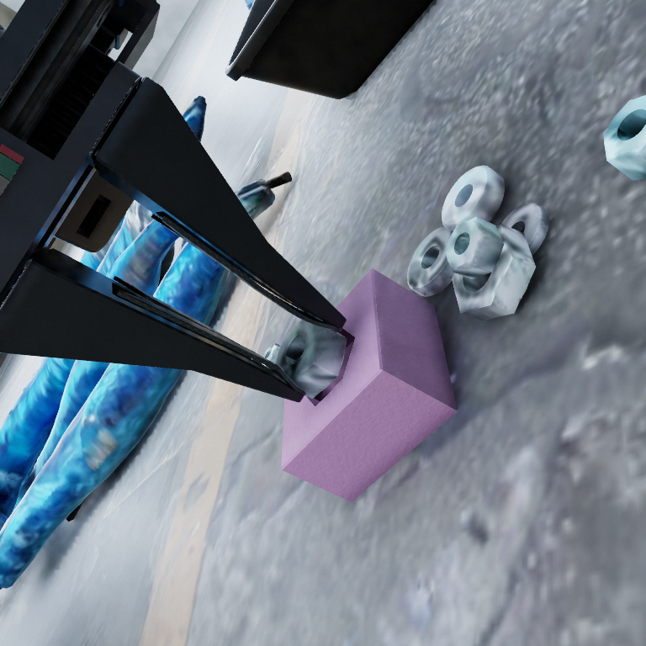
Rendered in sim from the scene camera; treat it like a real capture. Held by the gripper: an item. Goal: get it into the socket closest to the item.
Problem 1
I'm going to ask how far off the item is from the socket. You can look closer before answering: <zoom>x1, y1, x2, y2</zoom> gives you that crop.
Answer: <zoom>250, 280, 400, 430</zoom>
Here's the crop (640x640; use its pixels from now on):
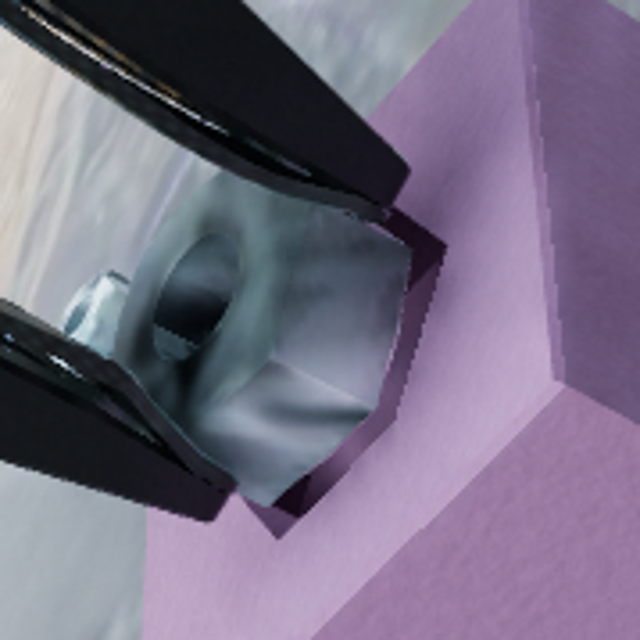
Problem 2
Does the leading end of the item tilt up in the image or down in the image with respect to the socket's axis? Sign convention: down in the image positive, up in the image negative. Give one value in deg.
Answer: -1
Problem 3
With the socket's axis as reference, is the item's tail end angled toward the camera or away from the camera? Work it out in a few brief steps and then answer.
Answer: If it were straight, the item would be seen about 67° from end-on
It's seen about 59° from end-on
Its tail end leans 67 - 59 = 8° toward the camera, so its leading end points away from the camera
Answer: Toward
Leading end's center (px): (314, 355)
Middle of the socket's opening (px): (333, 366)
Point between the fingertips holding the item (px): (252, 326)
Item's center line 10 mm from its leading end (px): (195, 296)
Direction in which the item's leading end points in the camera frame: [0.77, 0.41, 0.49]
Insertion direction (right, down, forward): [0.82, 0.45, 0.36]
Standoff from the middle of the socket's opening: 1.6 mm
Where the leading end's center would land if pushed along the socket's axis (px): (335, 366)
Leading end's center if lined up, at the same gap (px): (313, 355)
